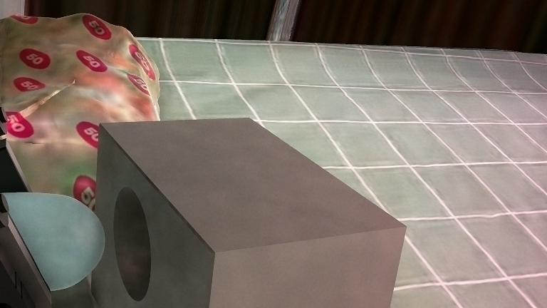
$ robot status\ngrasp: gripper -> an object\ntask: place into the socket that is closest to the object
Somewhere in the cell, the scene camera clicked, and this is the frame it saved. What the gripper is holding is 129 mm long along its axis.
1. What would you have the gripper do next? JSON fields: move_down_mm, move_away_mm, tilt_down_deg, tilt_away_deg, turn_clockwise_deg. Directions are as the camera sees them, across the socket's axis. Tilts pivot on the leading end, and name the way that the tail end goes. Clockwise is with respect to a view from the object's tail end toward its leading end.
{"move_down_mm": 2.2, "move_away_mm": -7.1, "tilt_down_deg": 5, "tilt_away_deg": -7, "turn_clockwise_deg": 0}
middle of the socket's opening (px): (130, 243)
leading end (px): (104, 240)
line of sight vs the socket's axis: 72°
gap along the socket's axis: 6.3 mm
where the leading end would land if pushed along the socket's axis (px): (123, 237)
